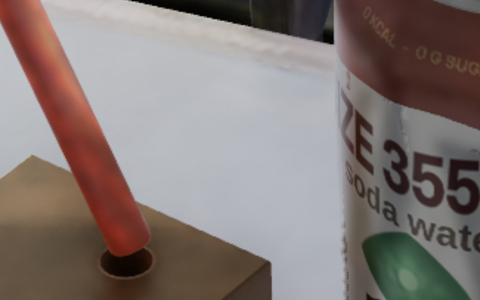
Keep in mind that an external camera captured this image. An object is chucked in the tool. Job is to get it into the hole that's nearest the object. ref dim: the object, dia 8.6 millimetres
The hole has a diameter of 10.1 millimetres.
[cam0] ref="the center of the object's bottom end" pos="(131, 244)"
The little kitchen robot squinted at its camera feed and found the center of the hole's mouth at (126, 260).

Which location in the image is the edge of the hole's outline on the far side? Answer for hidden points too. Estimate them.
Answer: (125, 244)

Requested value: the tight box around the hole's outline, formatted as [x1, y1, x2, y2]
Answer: [100, 244, 152, 277]

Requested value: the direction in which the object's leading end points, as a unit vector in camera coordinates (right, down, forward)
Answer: [0.40, 0.83, 0.38]

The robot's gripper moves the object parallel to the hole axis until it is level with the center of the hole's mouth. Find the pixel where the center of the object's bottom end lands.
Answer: (132, 251)

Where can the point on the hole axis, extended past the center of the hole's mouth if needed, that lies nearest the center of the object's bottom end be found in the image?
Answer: (125, 253)

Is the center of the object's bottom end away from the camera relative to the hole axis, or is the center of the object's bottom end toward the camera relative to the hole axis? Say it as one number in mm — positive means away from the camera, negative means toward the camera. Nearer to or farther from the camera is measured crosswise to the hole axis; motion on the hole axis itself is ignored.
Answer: 3

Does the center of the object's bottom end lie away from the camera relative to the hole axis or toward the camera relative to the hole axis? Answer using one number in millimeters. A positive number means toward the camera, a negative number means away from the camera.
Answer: -3

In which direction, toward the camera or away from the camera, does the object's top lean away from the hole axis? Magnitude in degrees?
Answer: away, 12.9°

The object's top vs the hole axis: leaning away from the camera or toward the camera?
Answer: away
